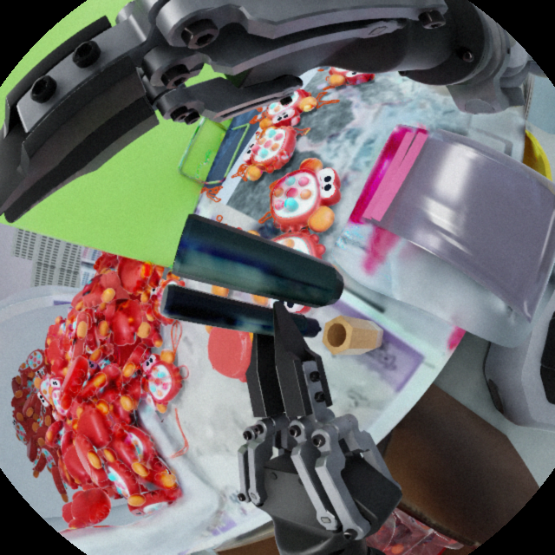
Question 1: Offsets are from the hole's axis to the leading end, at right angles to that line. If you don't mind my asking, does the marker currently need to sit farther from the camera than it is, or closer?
farther
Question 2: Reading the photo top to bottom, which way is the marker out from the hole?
Toward the top
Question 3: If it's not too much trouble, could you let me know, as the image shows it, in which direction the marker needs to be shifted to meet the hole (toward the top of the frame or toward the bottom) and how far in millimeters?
Toward the bottom of the frame, 2.8 mm
